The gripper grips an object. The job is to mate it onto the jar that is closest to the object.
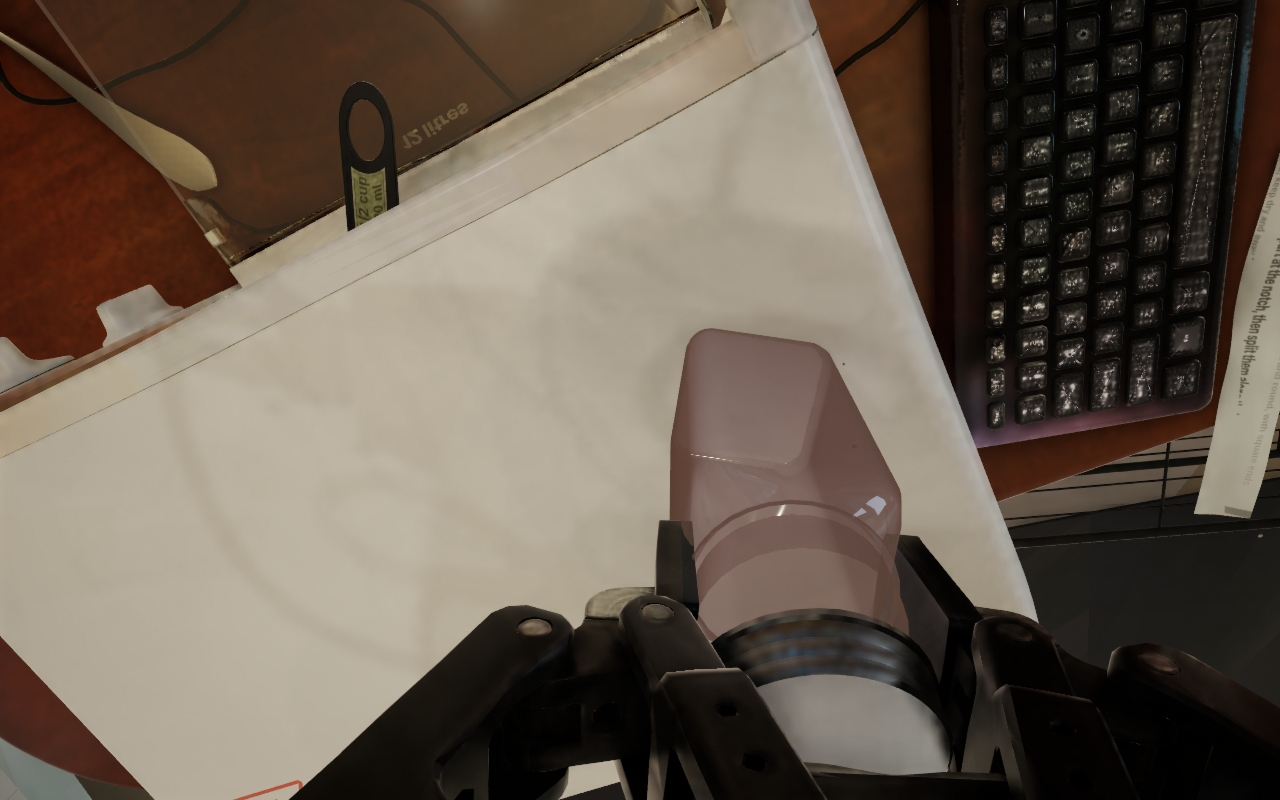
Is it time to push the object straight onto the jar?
Not yet. Tilt the object's tail end 8° toward the camera, pivoting on its leading end. Shift the object 10.2 mm toward the camera. Then push it straight on.
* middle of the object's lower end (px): (807, 699)
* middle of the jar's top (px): (799, 639)
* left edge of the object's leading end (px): (682, 710)
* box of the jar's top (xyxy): [693, 549, 908, 721]
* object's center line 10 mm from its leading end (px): (814, 750)
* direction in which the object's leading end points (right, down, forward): [0.06, -0.51, 0.86]
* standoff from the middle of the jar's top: 3.2 mm
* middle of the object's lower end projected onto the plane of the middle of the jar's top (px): (805, 685)
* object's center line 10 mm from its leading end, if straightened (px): (814, 744)
